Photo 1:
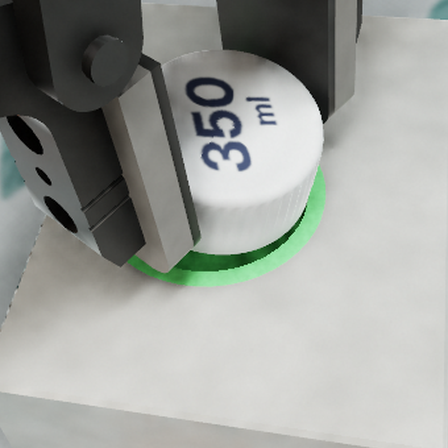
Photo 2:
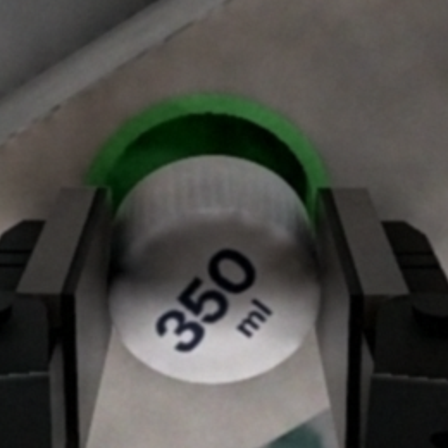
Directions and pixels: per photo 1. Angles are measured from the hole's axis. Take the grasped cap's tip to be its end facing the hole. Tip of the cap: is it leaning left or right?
Left.

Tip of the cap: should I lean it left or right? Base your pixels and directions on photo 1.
Right.

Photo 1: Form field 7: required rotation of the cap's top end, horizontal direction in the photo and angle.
Left, 7°

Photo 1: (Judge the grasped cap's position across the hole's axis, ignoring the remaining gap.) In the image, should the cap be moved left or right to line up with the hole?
Left

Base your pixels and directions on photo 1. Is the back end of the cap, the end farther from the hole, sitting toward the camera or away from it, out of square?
Toward the camera

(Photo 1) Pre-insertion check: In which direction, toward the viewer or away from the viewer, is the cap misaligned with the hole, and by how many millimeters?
Toward the viewer, 1.1 mm
